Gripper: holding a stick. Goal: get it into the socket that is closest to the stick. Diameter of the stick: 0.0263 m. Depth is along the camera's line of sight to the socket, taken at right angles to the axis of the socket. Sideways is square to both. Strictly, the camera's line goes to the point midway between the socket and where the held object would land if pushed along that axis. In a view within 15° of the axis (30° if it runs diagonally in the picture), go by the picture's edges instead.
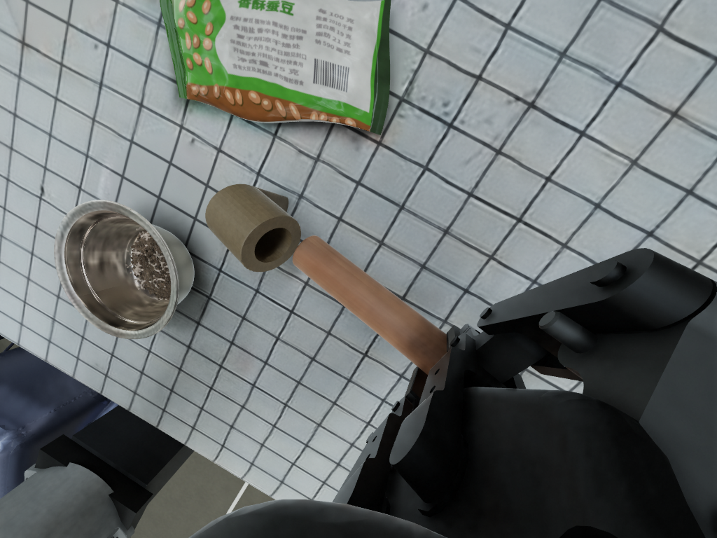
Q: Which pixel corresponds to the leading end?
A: (305, 249)

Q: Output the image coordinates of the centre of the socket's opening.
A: (274, 245)

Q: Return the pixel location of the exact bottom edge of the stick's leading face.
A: (292, 263)

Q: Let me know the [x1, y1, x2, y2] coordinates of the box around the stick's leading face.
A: [291, 234, 317, 264]

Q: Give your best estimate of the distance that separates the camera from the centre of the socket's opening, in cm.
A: 16.2 cm

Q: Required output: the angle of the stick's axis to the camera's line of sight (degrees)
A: 65 degrees

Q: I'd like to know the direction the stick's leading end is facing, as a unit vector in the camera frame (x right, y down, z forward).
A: [-0.78, -0.60, 0.19]

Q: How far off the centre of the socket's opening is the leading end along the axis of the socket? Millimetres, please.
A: 17.8 mm

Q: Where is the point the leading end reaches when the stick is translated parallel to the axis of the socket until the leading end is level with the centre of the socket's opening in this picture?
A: (289, 235)

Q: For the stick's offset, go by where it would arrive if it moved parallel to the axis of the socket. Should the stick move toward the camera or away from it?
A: toward

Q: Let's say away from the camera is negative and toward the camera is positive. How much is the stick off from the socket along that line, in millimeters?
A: -4.0 mm

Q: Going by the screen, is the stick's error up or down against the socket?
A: The error is up on the screen.

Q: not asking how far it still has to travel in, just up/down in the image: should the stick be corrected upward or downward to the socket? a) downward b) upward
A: a

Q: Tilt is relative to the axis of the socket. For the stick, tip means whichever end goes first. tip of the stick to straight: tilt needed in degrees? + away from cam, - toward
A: +8°

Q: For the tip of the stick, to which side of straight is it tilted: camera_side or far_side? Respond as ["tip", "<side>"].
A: ["tip", "camera_side"]

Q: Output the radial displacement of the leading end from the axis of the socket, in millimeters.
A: 13.1 mm
